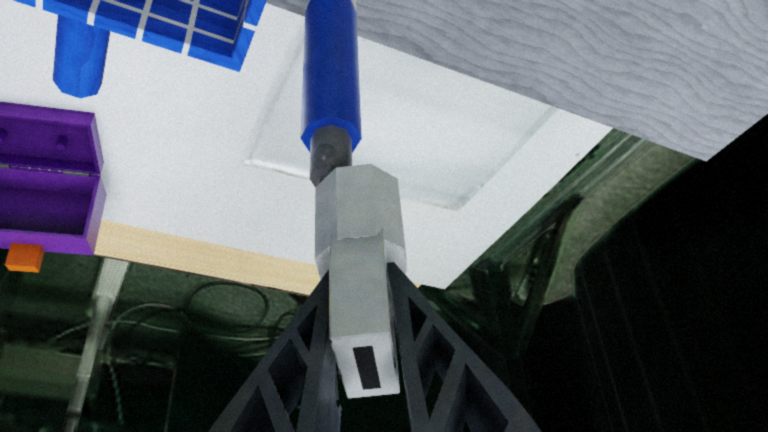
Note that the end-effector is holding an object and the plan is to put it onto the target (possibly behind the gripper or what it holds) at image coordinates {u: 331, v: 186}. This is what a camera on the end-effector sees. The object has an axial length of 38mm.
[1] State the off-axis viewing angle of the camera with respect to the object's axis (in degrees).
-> 46.4 degrees

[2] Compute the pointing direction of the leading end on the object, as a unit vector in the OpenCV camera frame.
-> [-0.06, -0.75, 0.66]

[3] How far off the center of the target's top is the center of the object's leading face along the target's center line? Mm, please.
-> 2.2 mm

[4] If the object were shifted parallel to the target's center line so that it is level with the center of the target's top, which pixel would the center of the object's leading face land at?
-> (358, 184)

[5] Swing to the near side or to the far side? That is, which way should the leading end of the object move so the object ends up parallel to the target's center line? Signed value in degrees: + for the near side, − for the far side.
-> 4.6

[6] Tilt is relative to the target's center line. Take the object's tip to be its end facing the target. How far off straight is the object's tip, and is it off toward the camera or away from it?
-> 4.6°, away from the camera

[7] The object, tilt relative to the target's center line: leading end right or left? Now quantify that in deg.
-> left, 0.6 degrees

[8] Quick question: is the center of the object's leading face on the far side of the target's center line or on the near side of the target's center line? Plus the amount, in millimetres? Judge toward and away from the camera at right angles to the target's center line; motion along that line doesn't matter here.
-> near side, 0.4 mm

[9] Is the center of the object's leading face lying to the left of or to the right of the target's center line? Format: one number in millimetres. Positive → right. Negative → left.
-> 5.4

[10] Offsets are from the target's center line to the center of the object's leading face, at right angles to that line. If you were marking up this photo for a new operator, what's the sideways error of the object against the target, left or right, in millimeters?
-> Right, 5.4 mm
